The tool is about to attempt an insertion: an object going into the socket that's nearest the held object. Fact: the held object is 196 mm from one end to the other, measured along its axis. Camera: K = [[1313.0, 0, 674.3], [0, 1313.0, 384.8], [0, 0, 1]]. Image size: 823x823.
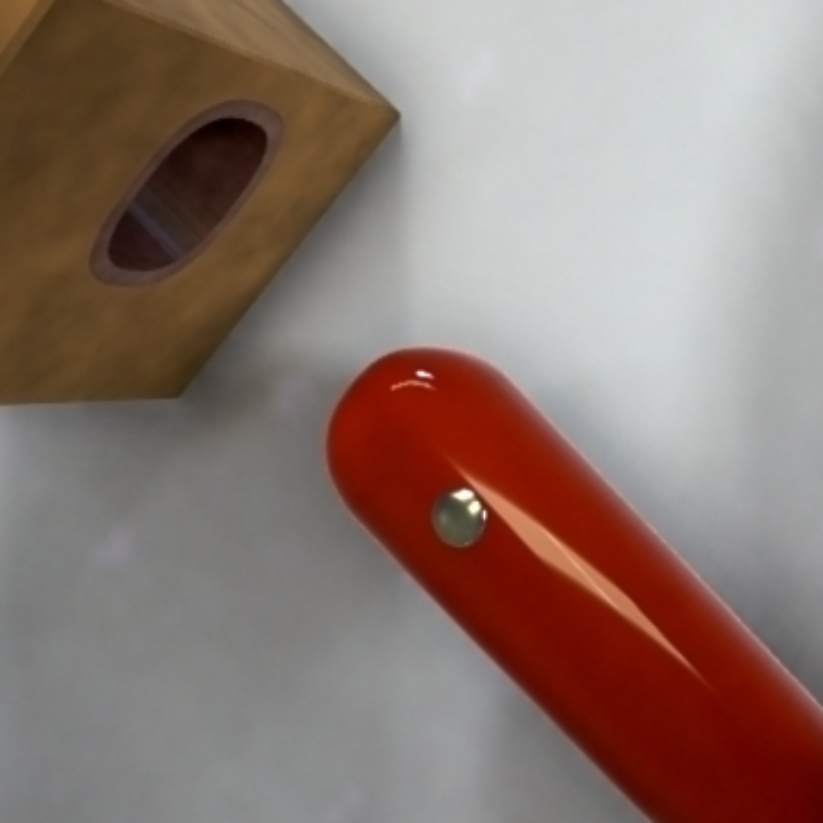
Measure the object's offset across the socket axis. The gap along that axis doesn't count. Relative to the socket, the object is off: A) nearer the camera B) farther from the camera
A
